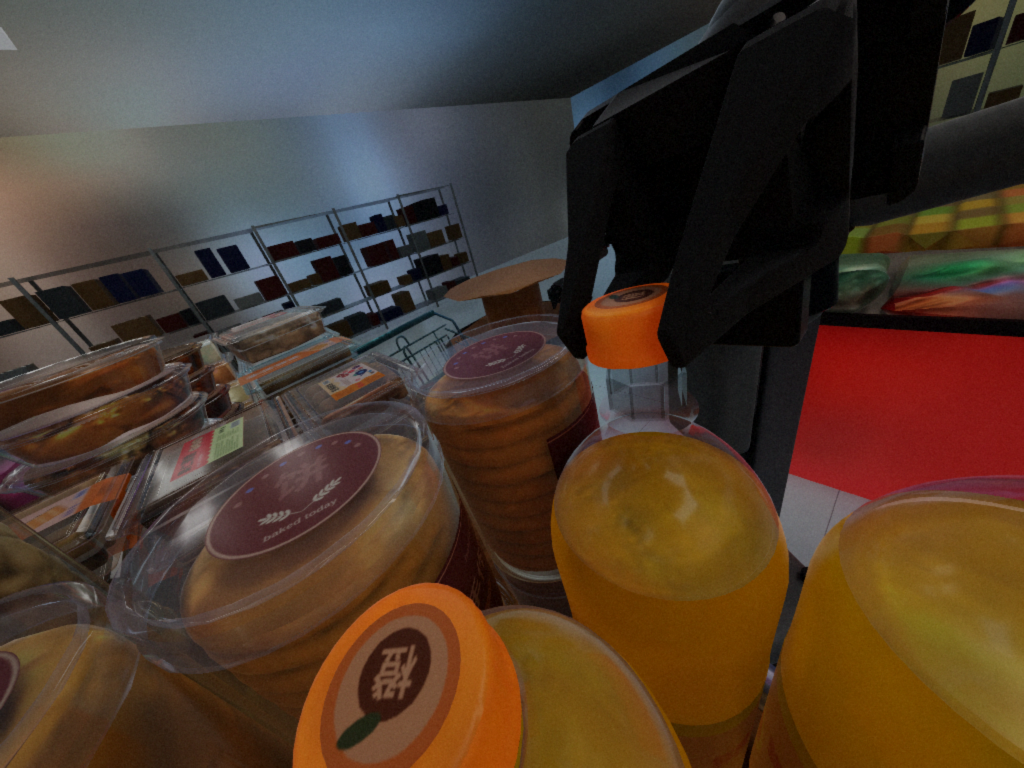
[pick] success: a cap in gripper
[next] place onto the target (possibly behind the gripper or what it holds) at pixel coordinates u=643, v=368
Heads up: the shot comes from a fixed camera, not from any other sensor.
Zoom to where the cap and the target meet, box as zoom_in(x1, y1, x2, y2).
zoom_in(540, 250, 710, 420)
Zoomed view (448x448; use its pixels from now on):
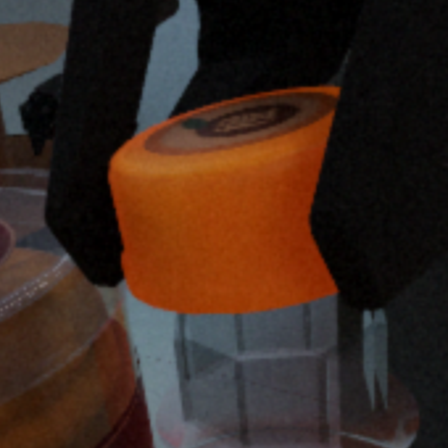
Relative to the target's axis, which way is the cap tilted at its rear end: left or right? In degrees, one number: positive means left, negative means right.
4.1
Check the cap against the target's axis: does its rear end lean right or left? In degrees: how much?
4.1° left
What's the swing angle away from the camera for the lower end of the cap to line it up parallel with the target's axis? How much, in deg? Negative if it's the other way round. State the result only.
3.4
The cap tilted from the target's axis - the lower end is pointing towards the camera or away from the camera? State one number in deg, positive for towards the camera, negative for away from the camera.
3.4
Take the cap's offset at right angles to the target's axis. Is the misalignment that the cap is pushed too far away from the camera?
No
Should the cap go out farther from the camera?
Yes
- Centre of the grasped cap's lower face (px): [257, 255]
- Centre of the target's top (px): [273, 312]
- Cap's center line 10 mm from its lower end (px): [245, 176]
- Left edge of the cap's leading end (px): [126, 276]
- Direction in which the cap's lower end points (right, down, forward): [0.29, 0.87, 0.39]
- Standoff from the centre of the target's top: 9.3 mm
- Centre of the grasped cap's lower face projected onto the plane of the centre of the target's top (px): [262, 321]
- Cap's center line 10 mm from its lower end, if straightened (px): [251, 177]
